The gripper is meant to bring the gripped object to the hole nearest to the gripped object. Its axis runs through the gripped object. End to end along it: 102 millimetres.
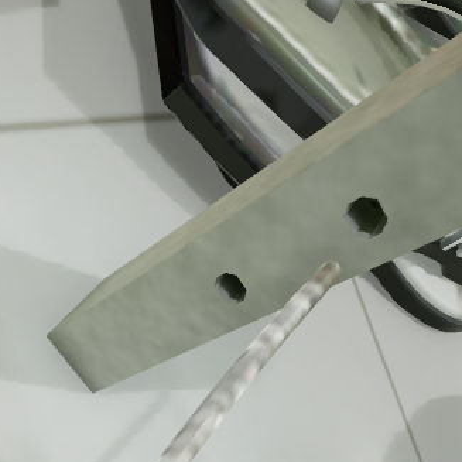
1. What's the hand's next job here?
Shift the gripped object 3.5 mm toward the top of the picture. Then guide it straight in.
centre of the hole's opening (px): (365, 218)
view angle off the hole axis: 29°
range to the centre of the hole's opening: 13.4 cm
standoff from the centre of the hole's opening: 13.2 mm
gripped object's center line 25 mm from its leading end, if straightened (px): (278, 349)
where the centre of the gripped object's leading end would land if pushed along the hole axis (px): (355, 234)
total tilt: 1°
